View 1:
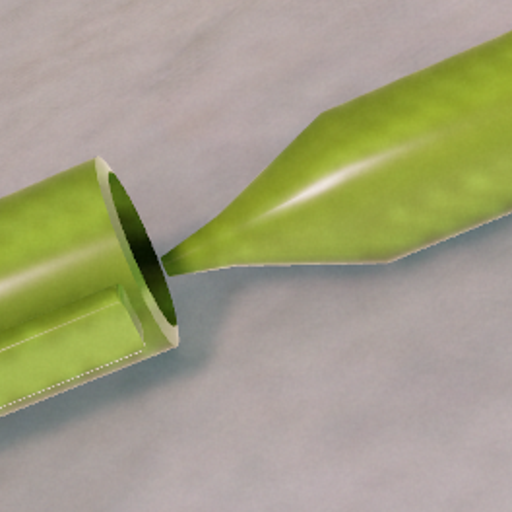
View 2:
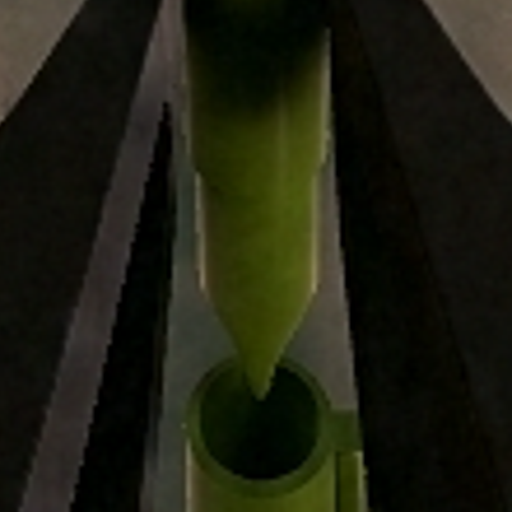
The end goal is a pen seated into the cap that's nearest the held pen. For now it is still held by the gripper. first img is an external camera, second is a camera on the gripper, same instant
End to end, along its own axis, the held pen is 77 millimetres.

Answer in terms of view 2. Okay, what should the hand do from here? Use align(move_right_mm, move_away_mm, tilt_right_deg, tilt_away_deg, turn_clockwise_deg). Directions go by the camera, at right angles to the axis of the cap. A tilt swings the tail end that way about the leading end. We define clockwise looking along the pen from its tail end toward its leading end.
align(-0.1, -2.1, 0, 0, 0)
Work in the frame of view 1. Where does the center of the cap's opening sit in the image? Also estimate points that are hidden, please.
(142, 248)
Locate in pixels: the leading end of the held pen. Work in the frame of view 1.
(165, 267)
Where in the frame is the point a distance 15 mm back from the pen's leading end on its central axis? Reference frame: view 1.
(354, 187)
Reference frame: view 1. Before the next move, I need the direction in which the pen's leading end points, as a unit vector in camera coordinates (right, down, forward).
[-0.89, 0.39, 0.25]
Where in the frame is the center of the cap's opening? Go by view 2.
(259, 417)
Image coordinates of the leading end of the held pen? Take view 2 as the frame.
(260, 391)
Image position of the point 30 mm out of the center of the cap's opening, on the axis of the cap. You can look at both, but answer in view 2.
(255, 172)
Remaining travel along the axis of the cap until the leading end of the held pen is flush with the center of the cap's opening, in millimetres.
0.9 mm
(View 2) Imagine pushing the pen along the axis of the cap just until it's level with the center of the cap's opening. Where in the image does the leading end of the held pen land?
(260, 398)
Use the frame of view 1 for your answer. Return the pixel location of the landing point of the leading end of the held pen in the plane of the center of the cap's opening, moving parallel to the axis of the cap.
(153, 271)
